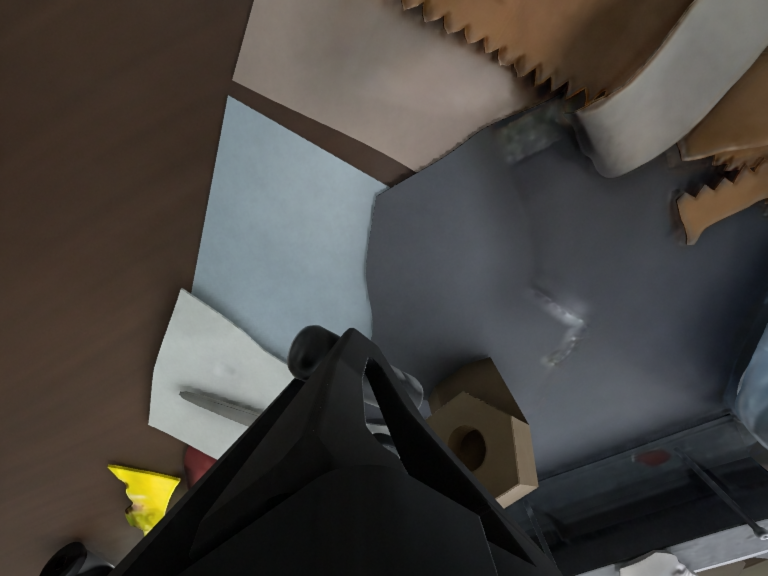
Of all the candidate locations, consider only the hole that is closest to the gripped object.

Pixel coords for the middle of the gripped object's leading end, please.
(411, 398)

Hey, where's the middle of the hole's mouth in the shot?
(465, 447)

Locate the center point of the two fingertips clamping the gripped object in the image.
(343, 353)

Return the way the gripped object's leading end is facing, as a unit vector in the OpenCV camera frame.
[0.64, 0.47, 0.61]

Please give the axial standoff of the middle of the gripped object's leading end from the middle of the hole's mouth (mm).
31 mm

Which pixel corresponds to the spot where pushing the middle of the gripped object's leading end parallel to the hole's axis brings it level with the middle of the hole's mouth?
(446, 412)

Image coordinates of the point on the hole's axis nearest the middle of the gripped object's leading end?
(430, 438)

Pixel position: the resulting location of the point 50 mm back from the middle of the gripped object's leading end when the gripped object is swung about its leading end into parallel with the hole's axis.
(325, 364)

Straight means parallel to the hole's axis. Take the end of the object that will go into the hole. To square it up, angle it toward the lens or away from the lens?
Away from the lens

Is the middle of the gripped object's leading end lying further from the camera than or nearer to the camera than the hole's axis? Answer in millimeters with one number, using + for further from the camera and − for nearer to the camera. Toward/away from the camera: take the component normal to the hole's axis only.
14

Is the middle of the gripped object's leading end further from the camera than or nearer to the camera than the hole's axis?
Further

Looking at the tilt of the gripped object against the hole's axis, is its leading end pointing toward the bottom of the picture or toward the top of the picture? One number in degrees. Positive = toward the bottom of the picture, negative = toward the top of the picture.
1

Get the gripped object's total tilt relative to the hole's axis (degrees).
3 deg
